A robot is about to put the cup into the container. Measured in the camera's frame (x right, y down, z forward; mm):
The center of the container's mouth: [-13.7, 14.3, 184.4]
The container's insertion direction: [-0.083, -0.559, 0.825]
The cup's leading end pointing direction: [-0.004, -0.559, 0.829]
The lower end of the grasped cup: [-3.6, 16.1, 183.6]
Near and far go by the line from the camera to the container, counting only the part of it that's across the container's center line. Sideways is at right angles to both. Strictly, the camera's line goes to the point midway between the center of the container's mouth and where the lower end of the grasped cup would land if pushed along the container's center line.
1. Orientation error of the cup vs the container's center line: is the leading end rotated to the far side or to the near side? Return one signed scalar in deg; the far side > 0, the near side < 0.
0

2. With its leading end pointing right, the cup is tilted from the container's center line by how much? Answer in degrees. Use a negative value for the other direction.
+5

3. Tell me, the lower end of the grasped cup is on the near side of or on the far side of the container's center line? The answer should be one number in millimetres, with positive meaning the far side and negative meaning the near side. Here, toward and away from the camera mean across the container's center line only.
+1.3

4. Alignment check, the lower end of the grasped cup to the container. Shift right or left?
Left
